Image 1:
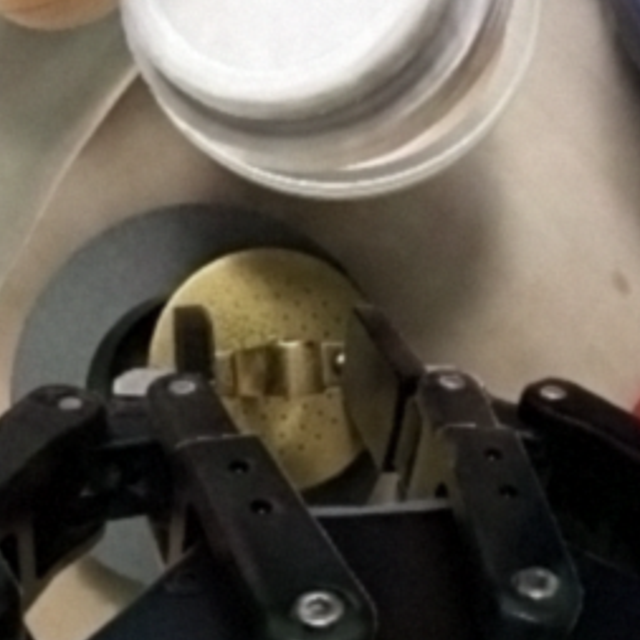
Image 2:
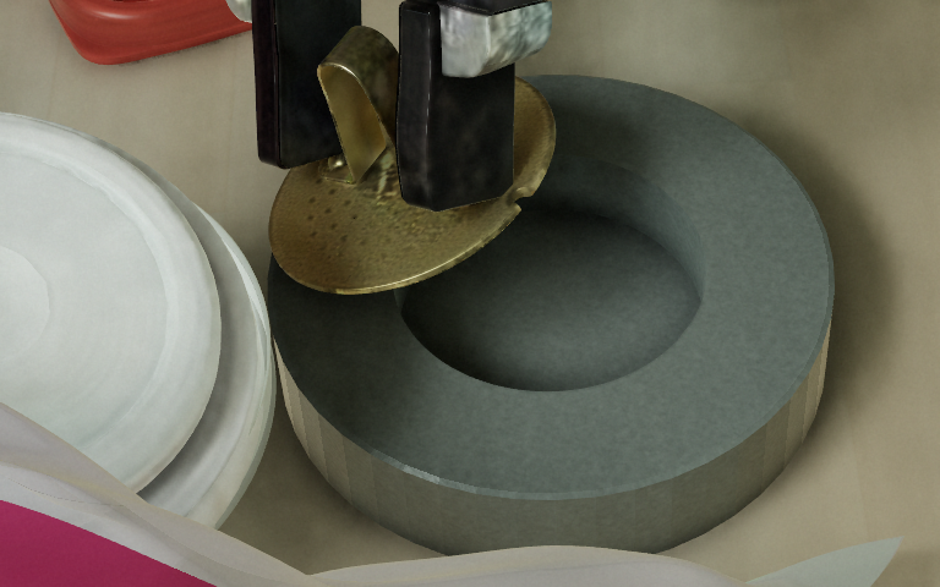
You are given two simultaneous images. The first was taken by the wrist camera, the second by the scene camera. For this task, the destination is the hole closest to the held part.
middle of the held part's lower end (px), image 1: (270, 371)
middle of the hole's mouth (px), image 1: (189, 403)
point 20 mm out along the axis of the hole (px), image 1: (167, 412)
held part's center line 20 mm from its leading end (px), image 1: (288, 363)
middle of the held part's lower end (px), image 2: (413, 183)
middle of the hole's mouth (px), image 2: (548, 267)
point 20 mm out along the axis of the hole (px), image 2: (546, 194)
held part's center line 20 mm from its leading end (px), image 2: (368, 105)
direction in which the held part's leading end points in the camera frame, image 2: [0.39, 0.67, 0.63]
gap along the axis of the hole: 16.1 mm
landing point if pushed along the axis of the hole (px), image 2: (419, 241)
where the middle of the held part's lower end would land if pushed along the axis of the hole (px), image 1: (280, 367)

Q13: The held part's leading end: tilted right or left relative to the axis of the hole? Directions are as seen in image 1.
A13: left

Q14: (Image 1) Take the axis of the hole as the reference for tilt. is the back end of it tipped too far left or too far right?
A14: right

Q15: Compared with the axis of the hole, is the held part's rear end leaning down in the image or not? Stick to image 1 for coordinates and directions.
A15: no

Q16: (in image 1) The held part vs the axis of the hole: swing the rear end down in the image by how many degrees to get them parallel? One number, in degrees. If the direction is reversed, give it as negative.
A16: 8

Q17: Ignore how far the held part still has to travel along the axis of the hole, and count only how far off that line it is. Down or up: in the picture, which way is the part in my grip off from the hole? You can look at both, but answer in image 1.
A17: up

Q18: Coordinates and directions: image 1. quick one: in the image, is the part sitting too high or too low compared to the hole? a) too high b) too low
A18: a

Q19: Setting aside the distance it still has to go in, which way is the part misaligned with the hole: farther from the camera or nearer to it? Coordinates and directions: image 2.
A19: Farther

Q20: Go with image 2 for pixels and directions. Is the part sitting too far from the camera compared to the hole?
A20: Yes
